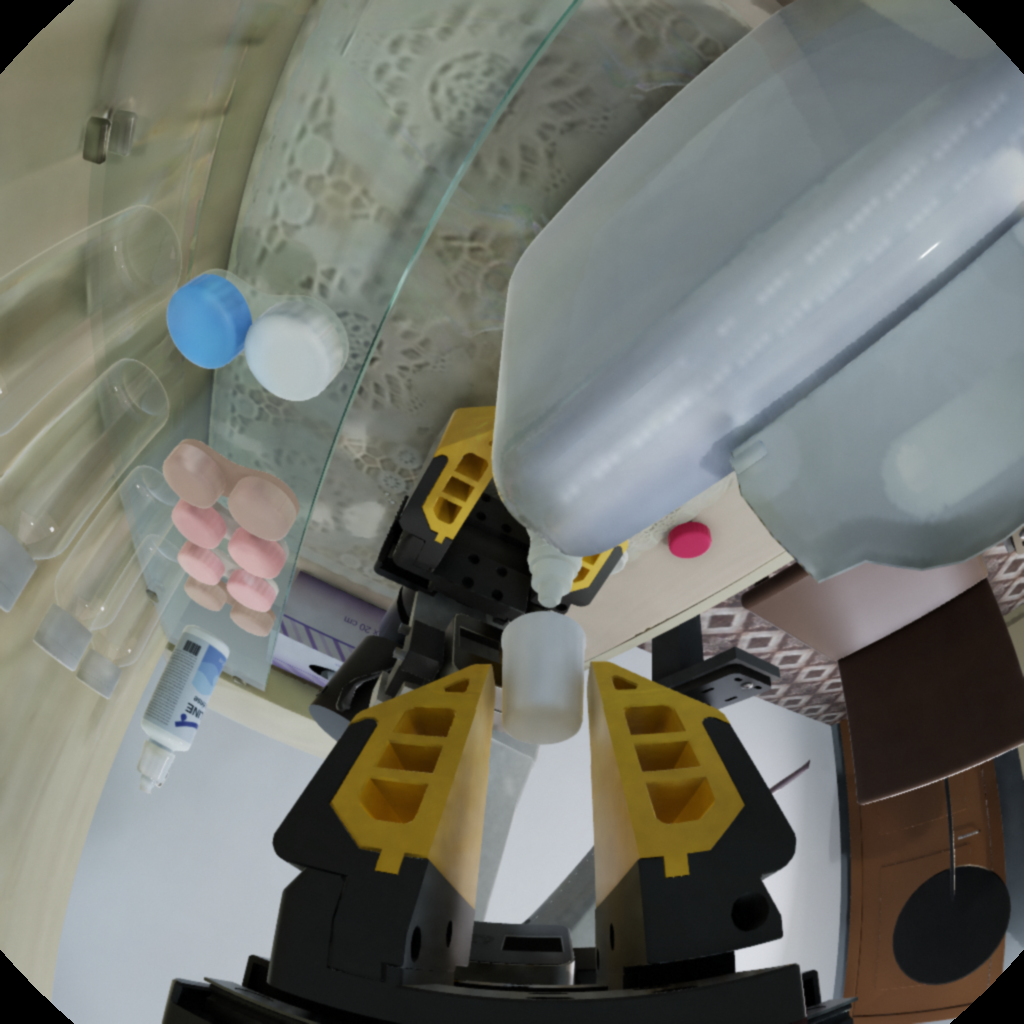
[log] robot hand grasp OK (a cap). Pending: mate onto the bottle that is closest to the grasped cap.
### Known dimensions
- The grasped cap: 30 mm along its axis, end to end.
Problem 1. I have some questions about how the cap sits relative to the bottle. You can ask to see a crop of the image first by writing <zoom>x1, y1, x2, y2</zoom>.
<zoom>450, 580, 620, 750</zoom>
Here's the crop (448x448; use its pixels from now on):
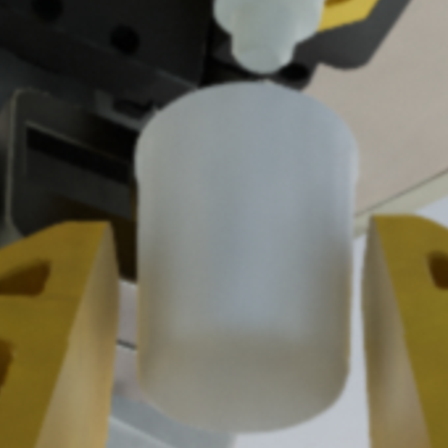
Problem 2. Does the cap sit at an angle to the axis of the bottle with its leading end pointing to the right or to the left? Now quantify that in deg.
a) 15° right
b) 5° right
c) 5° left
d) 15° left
c
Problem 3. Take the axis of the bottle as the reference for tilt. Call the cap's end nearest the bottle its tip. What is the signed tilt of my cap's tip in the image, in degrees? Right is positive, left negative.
-5°
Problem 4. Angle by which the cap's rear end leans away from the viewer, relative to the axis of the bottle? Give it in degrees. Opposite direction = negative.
-16
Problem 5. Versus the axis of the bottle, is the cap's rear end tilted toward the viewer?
yes
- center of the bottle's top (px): (260, 61)
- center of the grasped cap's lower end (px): (247, 159)
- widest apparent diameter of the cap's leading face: 222 px
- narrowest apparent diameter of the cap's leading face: 149 px
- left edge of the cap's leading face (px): (135, 151)
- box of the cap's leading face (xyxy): [136, 80, 358, 229]
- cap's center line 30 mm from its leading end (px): (242, 386)
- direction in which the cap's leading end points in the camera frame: [0.06, -0.52, 0.85]
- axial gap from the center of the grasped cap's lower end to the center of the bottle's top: 12.7 mm
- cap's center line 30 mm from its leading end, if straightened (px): (210, 416)
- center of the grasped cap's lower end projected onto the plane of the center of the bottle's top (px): (259, 64)
